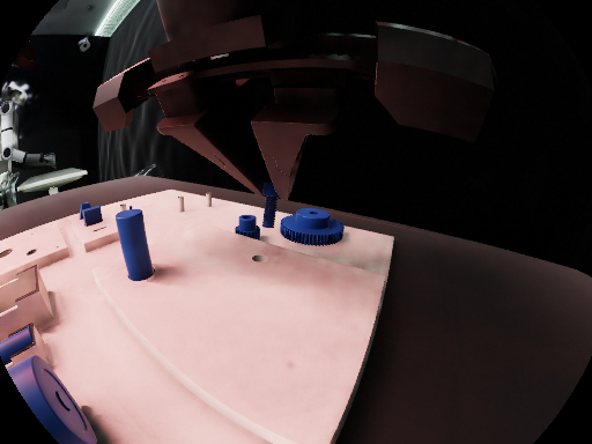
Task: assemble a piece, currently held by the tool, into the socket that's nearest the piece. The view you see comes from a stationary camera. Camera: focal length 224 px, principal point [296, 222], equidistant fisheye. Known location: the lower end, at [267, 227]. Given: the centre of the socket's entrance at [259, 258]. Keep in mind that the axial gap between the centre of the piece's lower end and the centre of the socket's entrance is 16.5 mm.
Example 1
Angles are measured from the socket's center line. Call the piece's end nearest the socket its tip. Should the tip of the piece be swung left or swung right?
It should be swung right.

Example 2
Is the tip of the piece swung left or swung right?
It's swung left.

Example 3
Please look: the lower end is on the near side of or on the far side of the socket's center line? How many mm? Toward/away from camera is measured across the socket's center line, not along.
11.5 mm to the far side

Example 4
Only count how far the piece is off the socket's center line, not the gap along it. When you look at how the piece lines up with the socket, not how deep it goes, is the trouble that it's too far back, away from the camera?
Yes

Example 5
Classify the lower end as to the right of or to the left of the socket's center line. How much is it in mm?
5.2 mm right

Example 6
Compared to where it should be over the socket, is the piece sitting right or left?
right

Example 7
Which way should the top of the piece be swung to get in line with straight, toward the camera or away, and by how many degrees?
Toward the camera, 12°
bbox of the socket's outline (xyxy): [252, 254, 266, 261]
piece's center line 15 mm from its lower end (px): [271, 203]
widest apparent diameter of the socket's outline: 14 px
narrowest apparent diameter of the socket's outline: 7 px
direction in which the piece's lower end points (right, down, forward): [-0.14, 0.98, 0.10]
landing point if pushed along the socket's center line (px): [267, 250]
